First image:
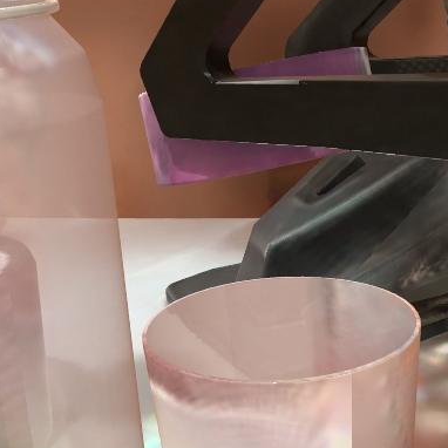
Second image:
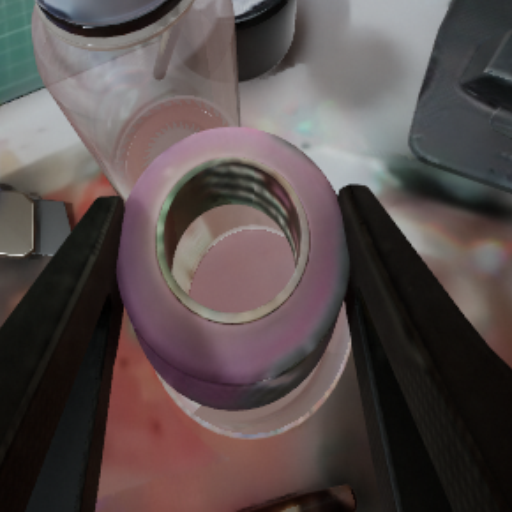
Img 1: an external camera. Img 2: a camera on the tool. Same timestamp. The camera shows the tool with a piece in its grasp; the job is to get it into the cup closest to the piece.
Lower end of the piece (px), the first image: [270, 163]
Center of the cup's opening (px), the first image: [280, 322]
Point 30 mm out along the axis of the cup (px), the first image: [271, 175]
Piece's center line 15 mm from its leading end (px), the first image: [253, 82]
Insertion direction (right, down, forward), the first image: [0.07, 0.94, 0.32]
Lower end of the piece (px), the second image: [233, 267]
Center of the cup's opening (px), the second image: [246, 285]
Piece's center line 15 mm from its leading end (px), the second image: [232, 234]
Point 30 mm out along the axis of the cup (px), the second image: [239, 266]
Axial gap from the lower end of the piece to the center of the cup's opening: 33 mm
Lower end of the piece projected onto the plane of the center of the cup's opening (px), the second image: [242, 287]
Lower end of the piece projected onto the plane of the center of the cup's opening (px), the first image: [279, 324]

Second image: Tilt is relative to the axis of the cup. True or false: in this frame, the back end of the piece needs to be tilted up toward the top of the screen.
False

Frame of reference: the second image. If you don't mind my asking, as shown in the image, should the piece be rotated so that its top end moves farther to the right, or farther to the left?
Its top end should move 3° farther to the left.

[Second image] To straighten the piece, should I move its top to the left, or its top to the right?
Top to the left

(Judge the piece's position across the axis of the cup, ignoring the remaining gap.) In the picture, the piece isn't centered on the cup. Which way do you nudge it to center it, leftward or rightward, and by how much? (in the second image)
Rightward, 1 mm

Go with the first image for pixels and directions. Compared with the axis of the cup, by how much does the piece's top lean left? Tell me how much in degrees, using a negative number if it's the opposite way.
8
